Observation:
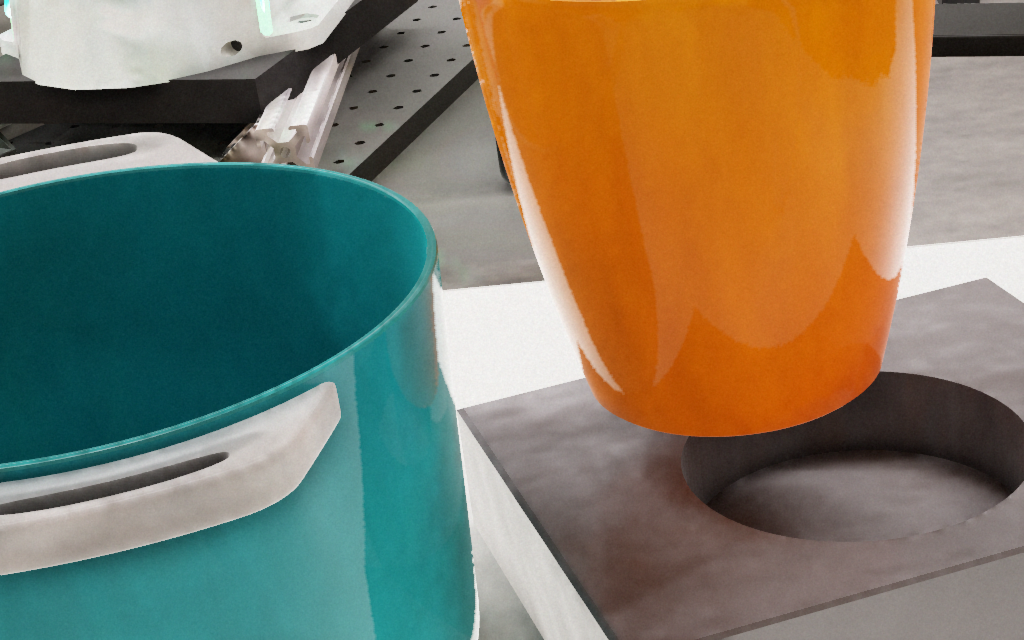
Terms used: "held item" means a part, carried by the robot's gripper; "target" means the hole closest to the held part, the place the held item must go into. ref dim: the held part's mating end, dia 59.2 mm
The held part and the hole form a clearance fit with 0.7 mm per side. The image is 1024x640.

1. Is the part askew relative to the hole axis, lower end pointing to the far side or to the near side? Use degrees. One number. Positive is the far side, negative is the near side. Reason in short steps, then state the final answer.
If it were straight, the part would be seen about 64° from end-on
It's seen about 63° from end-on
Its back end leans 64 - 63 = 1° to the near side, so its lower end points to the far side
=> +1
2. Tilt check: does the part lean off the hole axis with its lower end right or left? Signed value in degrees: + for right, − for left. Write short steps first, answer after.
Lower end at (734, 369)
50 mm back along its center line: (708, 100)
If it were straight, that would be at (712, 99)
The difference has a component of 3.6 px left
At about 6.08 px/mm, that's 3.6 / 6.08 = 0.6 mm
Its back end leans asin(0.6 / 50) = 1° that way, so its lower end points right
=> +1
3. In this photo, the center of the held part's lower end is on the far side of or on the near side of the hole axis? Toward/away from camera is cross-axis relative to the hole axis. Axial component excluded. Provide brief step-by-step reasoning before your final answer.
Lower end at (734, 369), hole at (854, 449)
Gap along the axis ≈ 13.6 mm
Pushed straight in, it lands at (740, 437)
Its miss has a component of 19.4 px to the far side
Scale that way ≈ 2.73 px/mm
Offset = 19.4 / 2.73 = 7.1 mm
=> Far side
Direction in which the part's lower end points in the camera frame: [0.13, 0.90, 0.42]
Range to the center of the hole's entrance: 34.9 cm
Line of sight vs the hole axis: 61 deg
